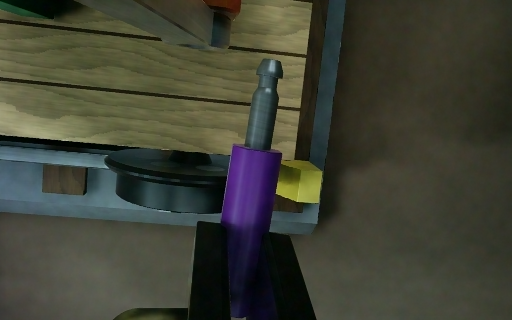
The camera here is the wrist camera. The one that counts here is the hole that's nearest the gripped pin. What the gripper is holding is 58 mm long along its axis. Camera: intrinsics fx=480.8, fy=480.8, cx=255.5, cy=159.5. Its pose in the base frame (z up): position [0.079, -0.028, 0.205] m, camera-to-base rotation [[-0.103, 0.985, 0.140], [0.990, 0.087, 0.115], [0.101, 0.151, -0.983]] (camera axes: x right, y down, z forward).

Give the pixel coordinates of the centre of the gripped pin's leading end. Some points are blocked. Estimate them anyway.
(271, 60)
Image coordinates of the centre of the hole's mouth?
(194, 46)
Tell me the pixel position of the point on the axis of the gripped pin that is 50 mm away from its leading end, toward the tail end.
(236, 276)
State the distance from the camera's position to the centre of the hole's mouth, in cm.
10.9 cm
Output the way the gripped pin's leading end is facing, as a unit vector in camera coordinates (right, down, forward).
[0.16, -0.98, -0.11]
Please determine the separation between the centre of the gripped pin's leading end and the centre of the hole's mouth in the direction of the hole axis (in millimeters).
1 mm
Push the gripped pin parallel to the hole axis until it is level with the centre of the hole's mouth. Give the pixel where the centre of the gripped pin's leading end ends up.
(272, 54)
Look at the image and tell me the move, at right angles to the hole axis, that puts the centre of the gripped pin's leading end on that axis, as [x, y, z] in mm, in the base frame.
[0.0, -17.0, -1.6]
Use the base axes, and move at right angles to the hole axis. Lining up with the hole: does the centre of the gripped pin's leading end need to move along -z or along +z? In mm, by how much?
Can't tell exactly from this view: somewhere between 9 mm -z and 5 mm +z. A closer look or another angle would help.
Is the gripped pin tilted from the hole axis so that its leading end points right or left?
right
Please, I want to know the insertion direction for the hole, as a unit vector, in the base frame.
[-1.00, 0.00, 0.02]
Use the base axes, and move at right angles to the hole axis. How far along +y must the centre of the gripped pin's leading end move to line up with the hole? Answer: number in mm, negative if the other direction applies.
-17
